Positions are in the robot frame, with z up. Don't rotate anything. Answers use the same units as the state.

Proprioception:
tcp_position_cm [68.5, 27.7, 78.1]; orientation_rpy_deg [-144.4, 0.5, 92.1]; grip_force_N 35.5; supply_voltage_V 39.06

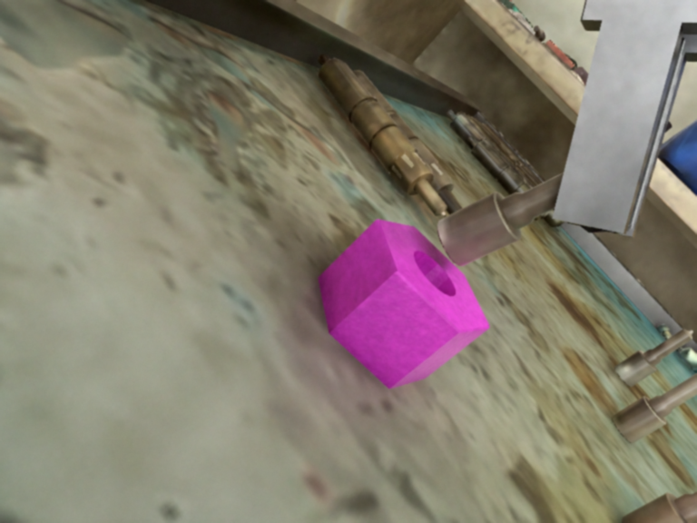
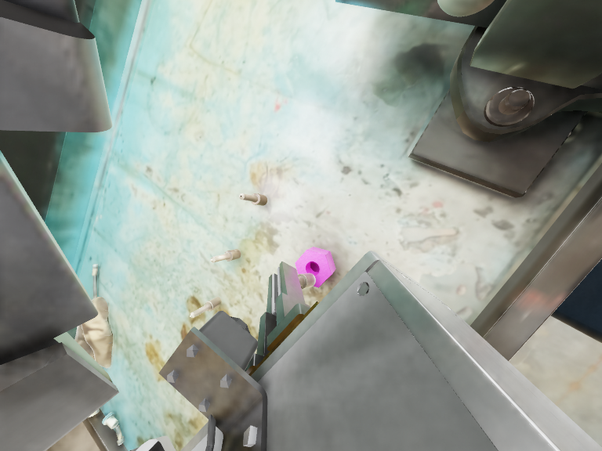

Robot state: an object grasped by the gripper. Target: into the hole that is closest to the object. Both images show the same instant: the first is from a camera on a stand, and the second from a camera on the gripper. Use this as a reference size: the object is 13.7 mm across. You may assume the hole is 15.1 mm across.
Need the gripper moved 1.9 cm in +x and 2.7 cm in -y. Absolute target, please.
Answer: [70.4, 25.0, 78.1]
